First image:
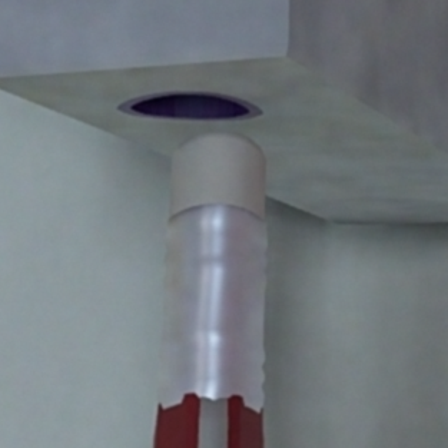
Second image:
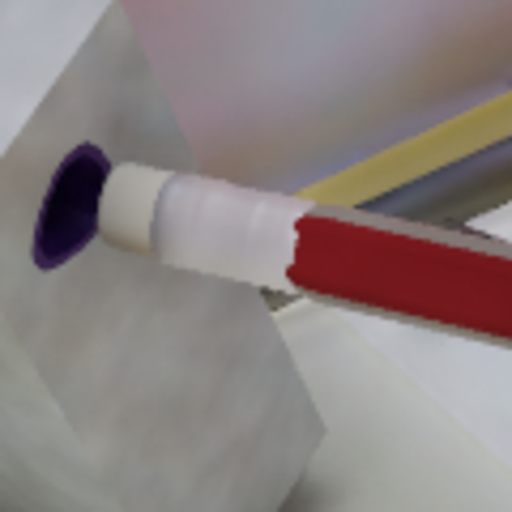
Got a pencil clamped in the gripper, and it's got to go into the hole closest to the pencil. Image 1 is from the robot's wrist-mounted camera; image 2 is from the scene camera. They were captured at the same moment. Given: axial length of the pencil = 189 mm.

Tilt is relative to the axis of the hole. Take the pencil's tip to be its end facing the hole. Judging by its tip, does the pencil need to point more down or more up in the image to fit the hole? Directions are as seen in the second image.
up

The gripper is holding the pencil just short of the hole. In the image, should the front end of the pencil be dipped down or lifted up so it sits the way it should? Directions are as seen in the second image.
up

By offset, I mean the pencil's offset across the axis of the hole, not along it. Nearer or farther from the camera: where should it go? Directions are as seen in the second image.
nearer

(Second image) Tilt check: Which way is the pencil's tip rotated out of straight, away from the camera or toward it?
The tip is rotated 9° away from the camera.

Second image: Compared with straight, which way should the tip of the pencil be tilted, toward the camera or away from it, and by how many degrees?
Toward the camera, 9°

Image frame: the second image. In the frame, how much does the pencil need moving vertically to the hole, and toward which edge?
1.6 mm, toward the bottom edge

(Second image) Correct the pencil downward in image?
Yes

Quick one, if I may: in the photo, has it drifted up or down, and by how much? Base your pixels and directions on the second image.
Up, 1.6 mm
